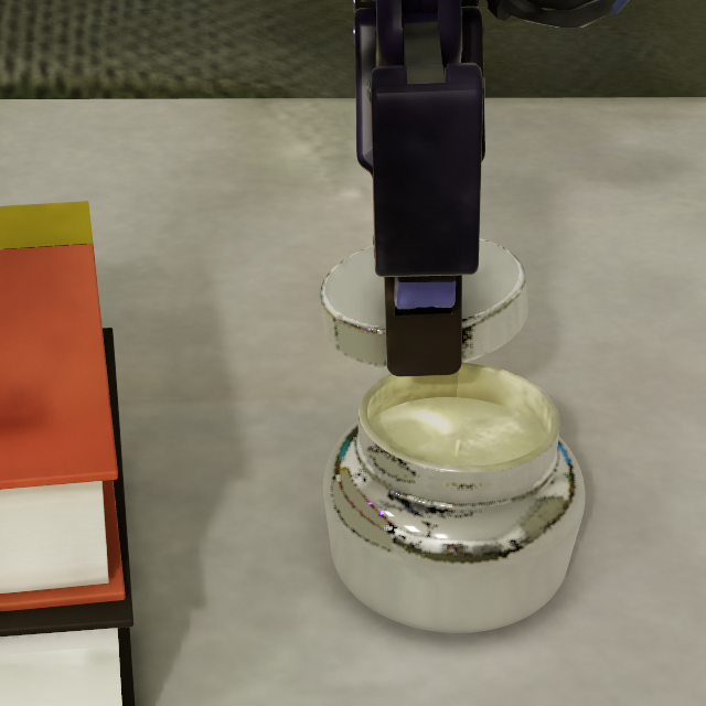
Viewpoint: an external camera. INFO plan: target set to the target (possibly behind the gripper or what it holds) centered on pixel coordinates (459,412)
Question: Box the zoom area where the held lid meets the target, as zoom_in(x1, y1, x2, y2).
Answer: zoom_in(280, 170, 690, 580)
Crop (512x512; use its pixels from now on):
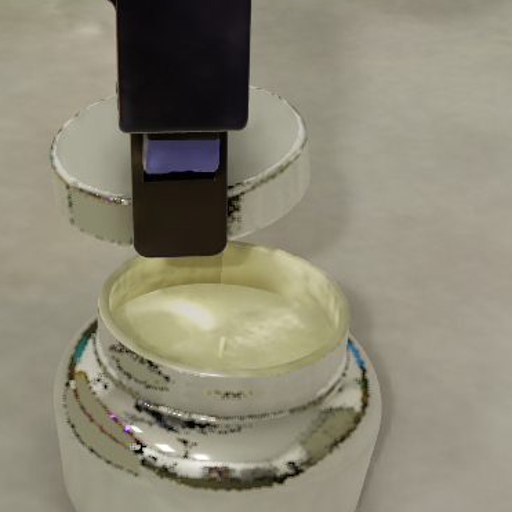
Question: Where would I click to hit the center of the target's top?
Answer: (224, 302)
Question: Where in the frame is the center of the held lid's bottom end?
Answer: (182, 183)
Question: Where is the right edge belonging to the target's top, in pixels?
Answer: (351, 311)
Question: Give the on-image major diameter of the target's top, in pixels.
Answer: 253
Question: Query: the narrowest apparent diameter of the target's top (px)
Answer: 135
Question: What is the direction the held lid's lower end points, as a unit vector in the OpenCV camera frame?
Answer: [0.12, 0.86, 0.50]
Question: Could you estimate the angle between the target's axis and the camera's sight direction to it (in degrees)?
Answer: 57
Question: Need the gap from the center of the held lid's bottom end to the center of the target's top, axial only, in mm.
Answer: 19.6
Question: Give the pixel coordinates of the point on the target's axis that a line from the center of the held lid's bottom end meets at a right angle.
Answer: (229, 233)
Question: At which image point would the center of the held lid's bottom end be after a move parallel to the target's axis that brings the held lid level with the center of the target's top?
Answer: (178, 250)
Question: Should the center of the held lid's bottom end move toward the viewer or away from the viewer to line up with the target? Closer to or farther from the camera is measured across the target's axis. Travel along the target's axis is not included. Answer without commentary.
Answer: Toward
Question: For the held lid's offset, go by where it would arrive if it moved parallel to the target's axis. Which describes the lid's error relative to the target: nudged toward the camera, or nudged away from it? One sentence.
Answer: It's nudged away from the camera.
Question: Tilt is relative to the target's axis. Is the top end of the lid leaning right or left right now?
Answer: Left
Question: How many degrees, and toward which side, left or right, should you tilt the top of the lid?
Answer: 8 degrees, right
